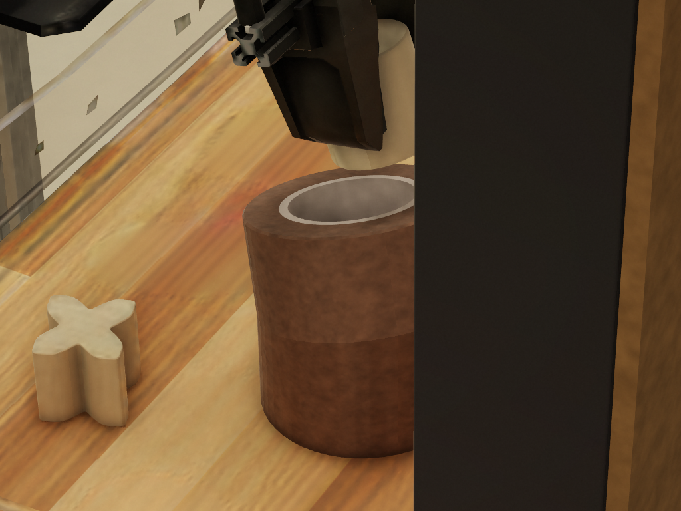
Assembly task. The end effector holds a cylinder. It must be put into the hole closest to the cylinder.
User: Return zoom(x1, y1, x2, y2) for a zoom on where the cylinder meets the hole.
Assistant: zoom(180, 0, 550, 370)
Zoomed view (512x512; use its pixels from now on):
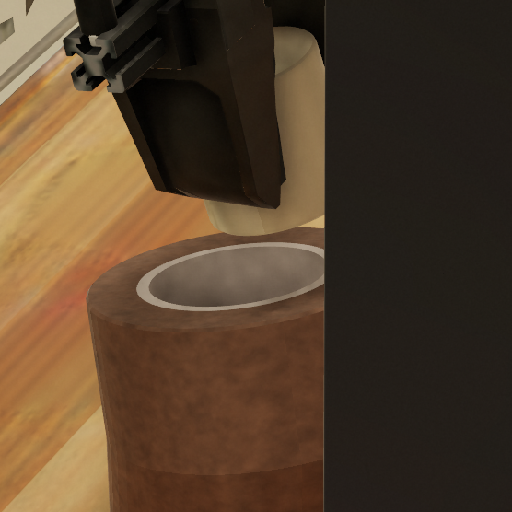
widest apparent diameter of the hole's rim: 180 px
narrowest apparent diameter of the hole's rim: 56 px
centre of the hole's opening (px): (237, 275)
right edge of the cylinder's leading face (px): (358, 179)
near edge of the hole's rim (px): (240, 304)
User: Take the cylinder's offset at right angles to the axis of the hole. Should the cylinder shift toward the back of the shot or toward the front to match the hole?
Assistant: Toward the back
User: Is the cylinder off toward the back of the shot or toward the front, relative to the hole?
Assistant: Toward the front
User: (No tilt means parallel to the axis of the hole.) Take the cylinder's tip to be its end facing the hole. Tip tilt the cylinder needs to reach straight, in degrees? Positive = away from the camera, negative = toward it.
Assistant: -6°
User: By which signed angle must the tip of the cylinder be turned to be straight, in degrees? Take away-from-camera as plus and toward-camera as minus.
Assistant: -6°
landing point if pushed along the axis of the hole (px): (294, 281)
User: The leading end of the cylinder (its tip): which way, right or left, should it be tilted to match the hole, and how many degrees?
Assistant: Left, 9°
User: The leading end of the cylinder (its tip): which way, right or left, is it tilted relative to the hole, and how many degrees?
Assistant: Right, 9°
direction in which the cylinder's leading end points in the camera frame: [0.28, 0.86, 0.42]
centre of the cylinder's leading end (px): (284, 200)
